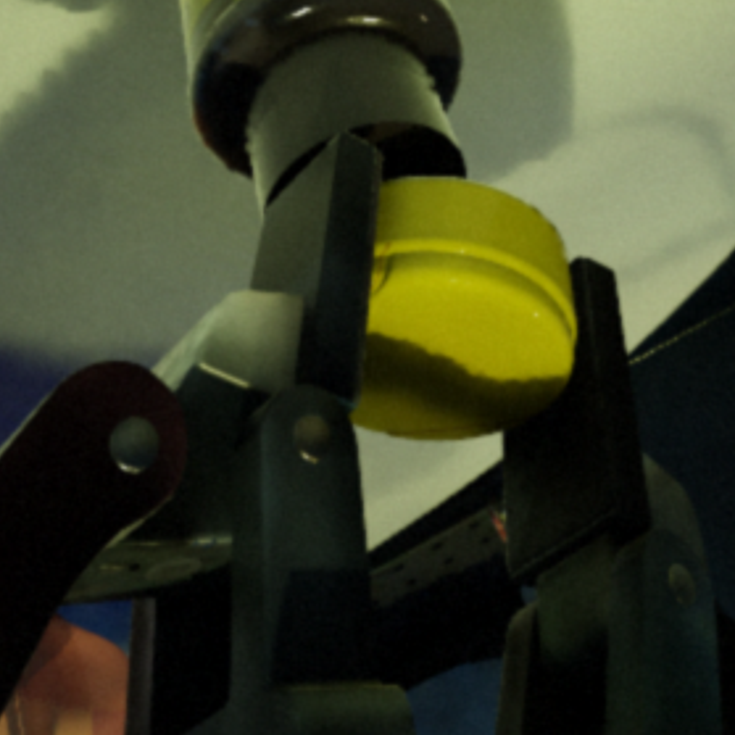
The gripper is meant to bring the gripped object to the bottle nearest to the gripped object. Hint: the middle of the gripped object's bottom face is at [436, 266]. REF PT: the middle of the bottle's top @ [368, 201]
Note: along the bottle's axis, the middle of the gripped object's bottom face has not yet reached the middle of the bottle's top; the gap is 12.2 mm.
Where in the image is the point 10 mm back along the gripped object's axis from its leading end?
[432, 327]
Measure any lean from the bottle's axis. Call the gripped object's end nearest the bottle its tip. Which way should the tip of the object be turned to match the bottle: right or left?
Left
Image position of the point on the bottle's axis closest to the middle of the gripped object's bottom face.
[388, 264]
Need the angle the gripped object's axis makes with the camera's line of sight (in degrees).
54°
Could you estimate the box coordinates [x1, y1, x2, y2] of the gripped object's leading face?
[305, 176, 568, 344]
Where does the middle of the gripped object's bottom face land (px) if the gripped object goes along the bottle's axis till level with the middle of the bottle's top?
[414, 204]
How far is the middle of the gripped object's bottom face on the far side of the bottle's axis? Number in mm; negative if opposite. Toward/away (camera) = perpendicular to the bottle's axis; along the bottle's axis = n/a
5.0
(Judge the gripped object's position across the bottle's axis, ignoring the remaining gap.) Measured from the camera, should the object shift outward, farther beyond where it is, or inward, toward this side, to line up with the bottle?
Inward
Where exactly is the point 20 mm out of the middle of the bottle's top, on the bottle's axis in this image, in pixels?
[402, 310]
